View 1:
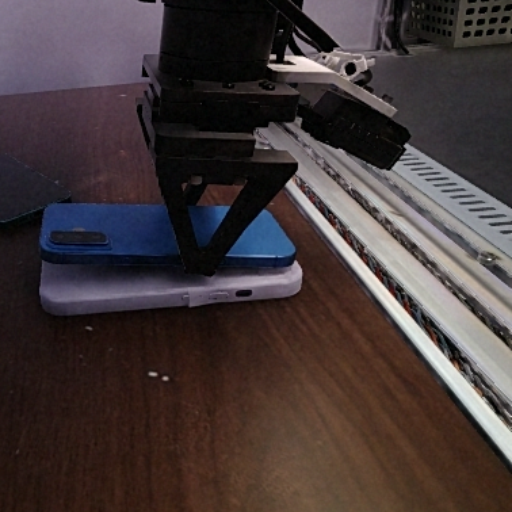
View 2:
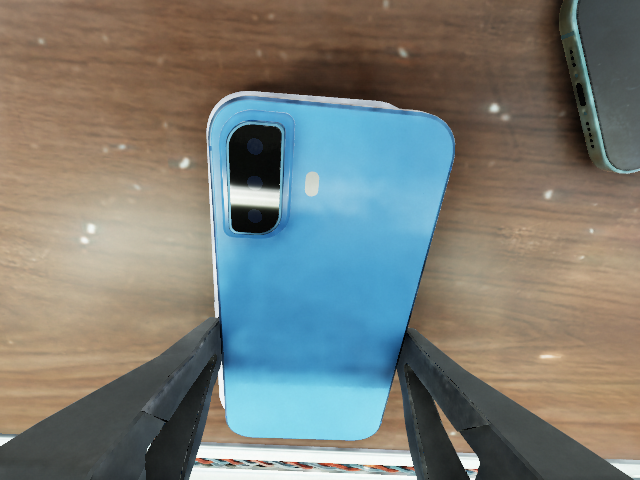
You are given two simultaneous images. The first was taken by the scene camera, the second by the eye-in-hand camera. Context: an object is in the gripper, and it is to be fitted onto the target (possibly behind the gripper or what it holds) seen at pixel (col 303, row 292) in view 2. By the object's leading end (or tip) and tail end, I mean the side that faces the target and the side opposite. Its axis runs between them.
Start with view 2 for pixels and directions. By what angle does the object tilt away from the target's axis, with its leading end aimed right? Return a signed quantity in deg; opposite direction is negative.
-1
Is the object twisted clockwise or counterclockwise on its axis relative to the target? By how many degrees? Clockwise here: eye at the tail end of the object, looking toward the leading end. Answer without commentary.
1° clockwise
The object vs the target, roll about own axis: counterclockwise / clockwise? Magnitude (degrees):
1° clockwise
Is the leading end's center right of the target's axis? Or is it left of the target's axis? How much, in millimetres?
5.2 mm right
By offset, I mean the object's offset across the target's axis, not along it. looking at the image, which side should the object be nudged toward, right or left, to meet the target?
left
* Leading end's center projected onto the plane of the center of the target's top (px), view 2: (315, 292)
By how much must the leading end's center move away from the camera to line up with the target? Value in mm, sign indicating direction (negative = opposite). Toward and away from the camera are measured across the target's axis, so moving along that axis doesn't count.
+0.2
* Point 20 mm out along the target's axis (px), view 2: (301, 320)
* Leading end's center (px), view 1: (161, 238)
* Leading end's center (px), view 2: (315, 305)
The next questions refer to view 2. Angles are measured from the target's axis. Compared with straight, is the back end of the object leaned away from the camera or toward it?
Away from the camera
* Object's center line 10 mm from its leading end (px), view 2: (315, 322)
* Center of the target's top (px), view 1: (163, 257)
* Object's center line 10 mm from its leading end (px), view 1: (162, 223)
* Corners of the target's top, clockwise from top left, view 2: (202, 87), (423, 105), (369, 426), (219, 421)
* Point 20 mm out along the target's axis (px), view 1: (162, 228)
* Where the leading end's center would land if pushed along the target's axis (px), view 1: (161, 253)
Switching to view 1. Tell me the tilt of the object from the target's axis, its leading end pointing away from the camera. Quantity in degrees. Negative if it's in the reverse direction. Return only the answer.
-2
